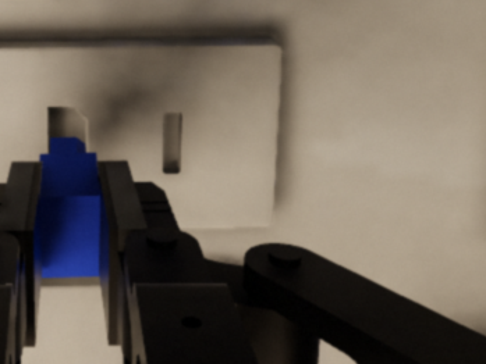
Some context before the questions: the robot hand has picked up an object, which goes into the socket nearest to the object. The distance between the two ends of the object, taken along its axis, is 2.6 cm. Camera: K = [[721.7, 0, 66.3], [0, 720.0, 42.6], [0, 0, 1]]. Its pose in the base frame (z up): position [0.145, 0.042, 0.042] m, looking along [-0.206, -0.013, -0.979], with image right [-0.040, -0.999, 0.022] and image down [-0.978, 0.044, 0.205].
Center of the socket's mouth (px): (68, 142)
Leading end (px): (68, 166)
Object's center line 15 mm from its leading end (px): (69, 205)
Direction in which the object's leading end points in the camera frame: [-0.01, -0.42, 0.91]
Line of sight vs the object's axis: 34°
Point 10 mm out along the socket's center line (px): (69, 156)
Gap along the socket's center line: 12 mm
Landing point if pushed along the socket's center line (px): (67, 149)

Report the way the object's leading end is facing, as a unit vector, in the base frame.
[0.22, -0.02, -0.98]

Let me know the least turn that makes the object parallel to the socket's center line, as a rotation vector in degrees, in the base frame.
[1, 13, 0]

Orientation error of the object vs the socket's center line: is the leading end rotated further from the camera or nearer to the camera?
Nearer

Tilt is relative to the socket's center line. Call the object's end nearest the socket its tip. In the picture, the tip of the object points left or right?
right

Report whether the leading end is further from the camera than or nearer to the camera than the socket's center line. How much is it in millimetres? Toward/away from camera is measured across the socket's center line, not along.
2 mm further

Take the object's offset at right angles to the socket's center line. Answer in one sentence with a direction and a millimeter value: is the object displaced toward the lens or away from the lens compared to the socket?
It is displaced 2 mm away from the lens.
